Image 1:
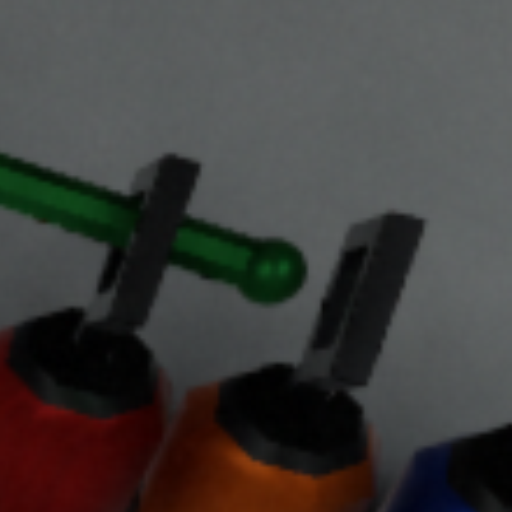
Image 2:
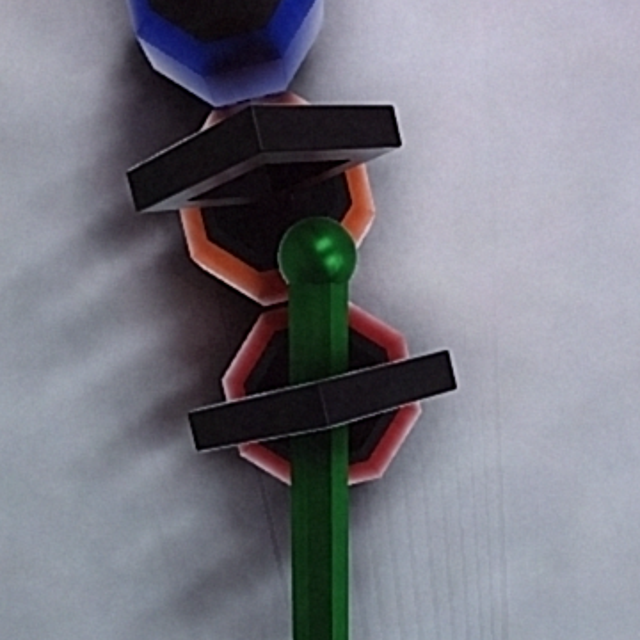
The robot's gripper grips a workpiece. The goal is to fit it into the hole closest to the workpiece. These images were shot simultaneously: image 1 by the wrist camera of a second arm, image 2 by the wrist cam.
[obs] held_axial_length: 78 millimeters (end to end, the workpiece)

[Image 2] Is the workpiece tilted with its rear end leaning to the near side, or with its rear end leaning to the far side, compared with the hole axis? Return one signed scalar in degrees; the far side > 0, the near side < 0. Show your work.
If it were straight, the workpiece would be seen about 82° from end-on
It's seen about 87° from end-on
Its rear end leans 87 - 82 = 5° to the far side, so its leading end points to the near side
Answer: 5
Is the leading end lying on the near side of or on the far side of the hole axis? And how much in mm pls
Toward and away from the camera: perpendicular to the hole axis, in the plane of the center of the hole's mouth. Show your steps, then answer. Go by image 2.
Image 2: leading end at (317, 216), hole at (268, 179)
Image 1: leading end at (303, 283), hole at (339, 299)
Let g be the gap along the axis, d the offset away from image 2's camera, and s the offset to the right in image 2
s ≈ 2.6 mm
In image 2 it looks 3.1 mm out along the axis: 0.98 g + 0.18 d = 3.1
In image 1 it looks -0.5 mm across the axis (down is positive): 0.79 d + 0.62 s = -0.5
Solving: g = 3.7 mm, d = -2.7 mm
Answer: near side, 2.7 mm
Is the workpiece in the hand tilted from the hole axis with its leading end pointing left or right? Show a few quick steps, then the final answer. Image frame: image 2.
Leading end at (317, 216)
20 mm back along its center line: (319, 507)
If it were straight, that would be at (385, 503)
The difference has a component of 65.3 px left
At about 14.32 px/mm, that's 65.3 / 14.32 = 4.6 mm
Its rear end leans asin(4.6 / 20) = 13° that way, so its leading end points right
Answer: right
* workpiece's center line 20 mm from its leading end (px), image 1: (57, 200)
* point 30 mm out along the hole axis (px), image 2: (368, 593)
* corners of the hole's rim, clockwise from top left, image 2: (185, 200), (264, 163), (352, 158), (272, 193)
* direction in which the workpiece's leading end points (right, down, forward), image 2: [-0.01, -0.98, -0.19]
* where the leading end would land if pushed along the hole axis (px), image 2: (304, 162)
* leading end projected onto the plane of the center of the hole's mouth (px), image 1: (350, 295)
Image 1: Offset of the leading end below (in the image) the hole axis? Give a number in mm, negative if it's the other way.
-0.5
